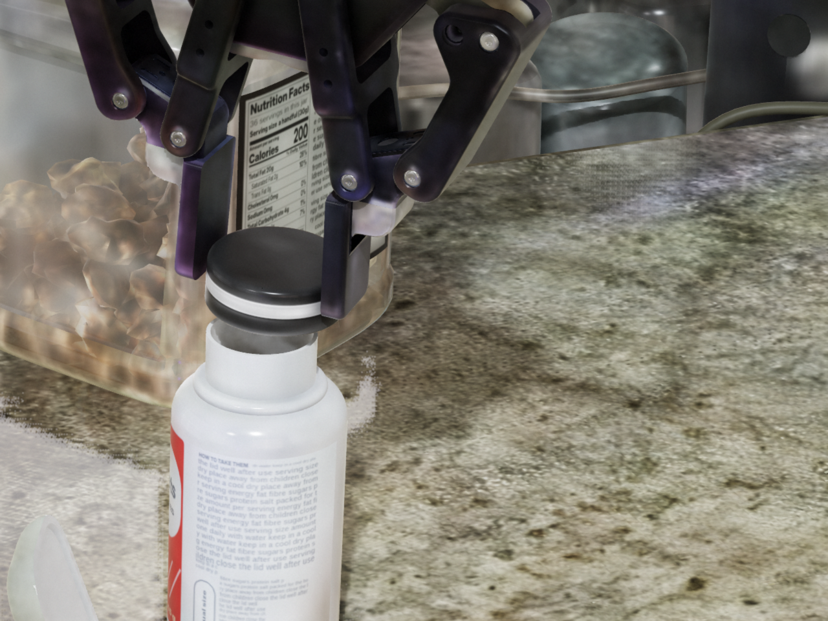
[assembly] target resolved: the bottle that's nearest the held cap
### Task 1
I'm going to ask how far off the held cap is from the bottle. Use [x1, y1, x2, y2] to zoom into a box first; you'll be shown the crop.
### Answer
[80, 150, 350, 420]
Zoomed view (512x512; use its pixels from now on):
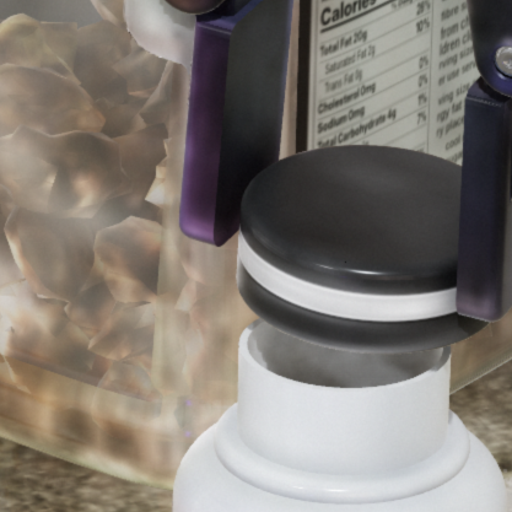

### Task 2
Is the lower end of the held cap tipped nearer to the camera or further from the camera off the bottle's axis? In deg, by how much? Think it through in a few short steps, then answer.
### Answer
Lower end at [370, 288]
10 mm back along its center line: [374, 230]
If it were straight, that would be at [372, 227]
The difference has a component of 2.3 px nearer to the camera
At about 2.75 px/mm, that's 2.3 / 2.75 = 0.8 mm
Its top leans asin(0.8 / 10) = 5° that way, so its lower end points further from the camera
Answer: 5° further

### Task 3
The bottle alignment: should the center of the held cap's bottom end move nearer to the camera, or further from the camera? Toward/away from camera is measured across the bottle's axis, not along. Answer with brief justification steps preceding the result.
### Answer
Lower end at [370, 288], bottle at [345, 345]
Gap along the axis ≈ 8.1 mm
Pushed straight on, it lands at [368, 338]
Its miss has a component of 8.4 px further from the camera
Scale that way ≈ 2.84 px/mm
Offset = 8.4 / 2.84 = 3.0 mm
Answer: nearer

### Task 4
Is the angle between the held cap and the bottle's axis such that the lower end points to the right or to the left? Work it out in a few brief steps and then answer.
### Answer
Lower end at [370, 288]
10 mm back along its center line: [374, 230]
If it were straight, that would be at [372, 227]
The difference has a component of 2.8 px to the right
At about 6.75 px/mm, that's 2.8 / 6.75 = 0.4 mm
Its top leans asin(0.4 / 10) = 2° that way, so its lower end points to the left
Answer: left

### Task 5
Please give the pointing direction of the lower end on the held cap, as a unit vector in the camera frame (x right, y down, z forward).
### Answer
[-0.09, 0.87, 0.49]

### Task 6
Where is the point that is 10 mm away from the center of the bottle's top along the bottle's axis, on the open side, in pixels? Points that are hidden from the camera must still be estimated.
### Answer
[347, 284]

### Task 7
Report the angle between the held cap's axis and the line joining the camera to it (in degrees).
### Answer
61

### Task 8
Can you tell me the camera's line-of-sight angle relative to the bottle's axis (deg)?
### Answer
65

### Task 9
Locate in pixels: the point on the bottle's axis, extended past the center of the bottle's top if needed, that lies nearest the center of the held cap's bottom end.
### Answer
[347, 296]

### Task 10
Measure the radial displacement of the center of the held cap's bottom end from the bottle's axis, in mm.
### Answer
4.5
